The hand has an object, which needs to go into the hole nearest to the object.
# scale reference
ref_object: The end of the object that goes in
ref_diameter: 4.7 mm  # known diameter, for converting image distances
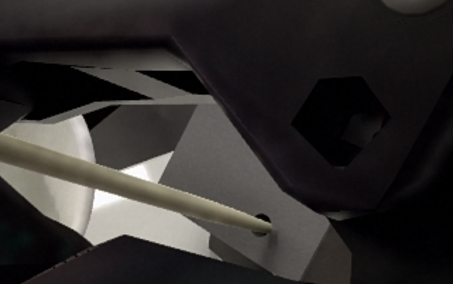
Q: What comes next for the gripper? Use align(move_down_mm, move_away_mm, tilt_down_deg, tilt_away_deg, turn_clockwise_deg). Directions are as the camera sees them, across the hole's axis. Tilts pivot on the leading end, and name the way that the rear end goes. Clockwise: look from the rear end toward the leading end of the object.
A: align(-0.2, 4.0, 0, 0, 0)

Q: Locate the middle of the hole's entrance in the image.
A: [260, 225]

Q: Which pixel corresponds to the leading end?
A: [268, 228]

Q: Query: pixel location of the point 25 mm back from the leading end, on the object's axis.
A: [220, 213]

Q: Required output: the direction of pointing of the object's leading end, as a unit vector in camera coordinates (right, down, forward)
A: [0.60, 0.19, 0.78]

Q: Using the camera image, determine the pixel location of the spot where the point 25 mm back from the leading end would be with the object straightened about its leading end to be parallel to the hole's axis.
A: [221, 214]

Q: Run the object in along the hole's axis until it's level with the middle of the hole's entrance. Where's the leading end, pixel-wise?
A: [272, 229]
